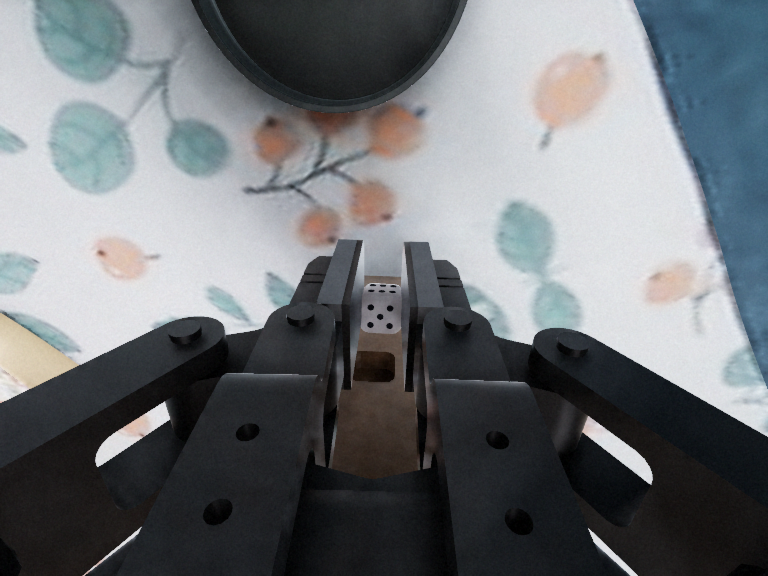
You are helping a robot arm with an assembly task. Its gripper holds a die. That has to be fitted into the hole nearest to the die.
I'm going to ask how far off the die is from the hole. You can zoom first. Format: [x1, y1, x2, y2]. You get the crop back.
[280, 260, 430, 410]
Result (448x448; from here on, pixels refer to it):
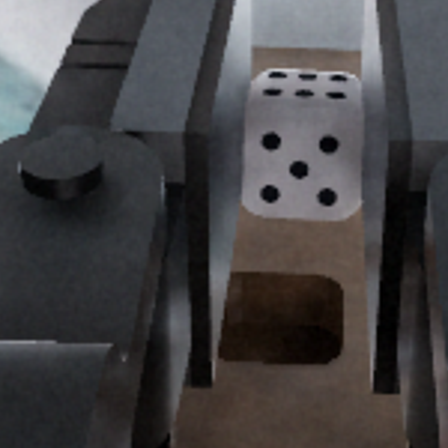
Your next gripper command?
Tilt the die's back end 9 degrees closer to the camera, pivoting on its leading end. Twist it 3 degrees counterclockwise, as seen from its back end. Move the die 2.5 mm left. Then guide it straight in.
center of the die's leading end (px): (302, 200)
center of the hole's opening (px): (275, 315)
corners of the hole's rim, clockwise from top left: (214, 270), (344, 275), (342, 366), (199, 360)
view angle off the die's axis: 64 degrees
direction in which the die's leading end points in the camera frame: [-0.03, 0.93, 0.36]
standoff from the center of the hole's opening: 14.8 mm
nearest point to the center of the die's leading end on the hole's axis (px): (277, 200)
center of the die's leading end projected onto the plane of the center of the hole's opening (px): (299, 315)
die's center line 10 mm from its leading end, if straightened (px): (305, 113)
